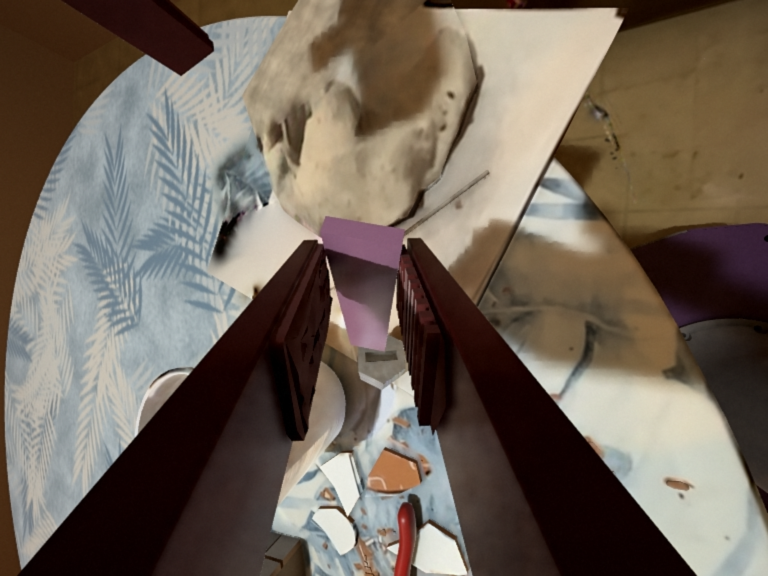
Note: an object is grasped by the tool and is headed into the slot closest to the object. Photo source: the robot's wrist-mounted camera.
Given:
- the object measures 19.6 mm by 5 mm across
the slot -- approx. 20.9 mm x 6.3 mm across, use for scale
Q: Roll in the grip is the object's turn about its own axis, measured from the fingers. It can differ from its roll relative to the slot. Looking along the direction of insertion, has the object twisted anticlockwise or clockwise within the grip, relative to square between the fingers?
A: clockwise
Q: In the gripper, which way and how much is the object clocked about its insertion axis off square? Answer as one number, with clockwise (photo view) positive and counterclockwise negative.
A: 13°
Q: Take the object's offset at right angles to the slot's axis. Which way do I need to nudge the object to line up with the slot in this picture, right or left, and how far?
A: Right, 7.9 mm
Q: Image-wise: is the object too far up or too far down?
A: Too far up
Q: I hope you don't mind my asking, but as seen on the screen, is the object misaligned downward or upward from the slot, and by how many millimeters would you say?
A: Upward, 1.2 mm
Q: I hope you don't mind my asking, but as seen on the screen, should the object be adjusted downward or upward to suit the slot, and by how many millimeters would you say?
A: Downward, 1.2 mm
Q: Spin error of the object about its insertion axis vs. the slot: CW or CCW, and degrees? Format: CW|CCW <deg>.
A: CW 15
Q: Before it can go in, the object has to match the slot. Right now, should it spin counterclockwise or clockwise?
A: counterclockwise
